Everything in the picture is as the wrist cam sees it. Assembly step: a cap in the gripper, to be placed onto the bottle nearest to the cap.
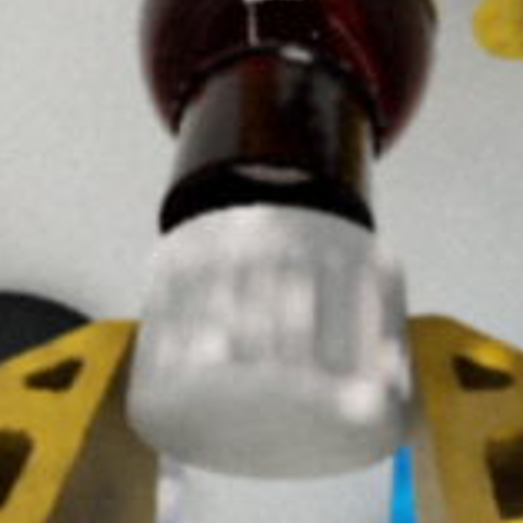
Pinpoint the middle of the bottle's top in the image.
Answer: (266, 234)

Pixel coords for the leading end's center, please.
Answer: (277, 283)

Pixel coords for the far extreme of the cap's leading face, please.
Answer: (270, 342)

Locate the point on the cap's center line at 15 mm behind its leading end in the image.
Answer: (270, 400)

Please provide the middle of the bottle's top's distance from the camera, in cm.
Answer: 9.1 cm

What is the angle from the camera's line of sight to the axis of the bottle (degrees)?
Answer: 49

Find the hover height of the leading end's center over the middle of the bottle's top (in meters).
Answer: 0.005

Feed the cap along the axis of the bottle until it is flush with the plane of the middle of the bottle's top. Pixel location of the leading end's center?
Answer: (279, 252)

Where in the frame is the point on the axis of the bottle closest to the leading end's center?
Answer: (263, 266)

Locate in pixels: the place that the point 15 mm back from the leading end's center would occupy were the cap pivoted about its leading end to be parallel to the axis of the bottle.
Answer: (267, 394)

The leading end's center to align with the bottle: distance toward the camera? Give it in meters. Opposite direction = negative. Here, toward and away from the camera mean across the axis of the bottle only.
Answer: 0.003

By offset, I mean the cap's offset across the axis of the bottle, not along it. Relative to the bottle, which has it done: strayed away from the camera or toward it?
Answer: away

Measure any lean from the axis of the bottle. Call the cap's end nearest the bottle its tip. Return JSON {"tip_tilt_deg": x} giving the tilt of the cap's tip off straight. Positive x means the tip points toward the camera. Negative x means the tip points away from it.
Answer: {"tip_tilt_deg": 5}

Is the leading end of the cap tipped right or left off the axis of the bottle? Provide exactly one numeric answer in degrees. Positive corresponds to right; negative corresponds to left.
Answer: -1

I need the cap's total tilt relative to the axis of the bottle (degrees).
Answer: 5
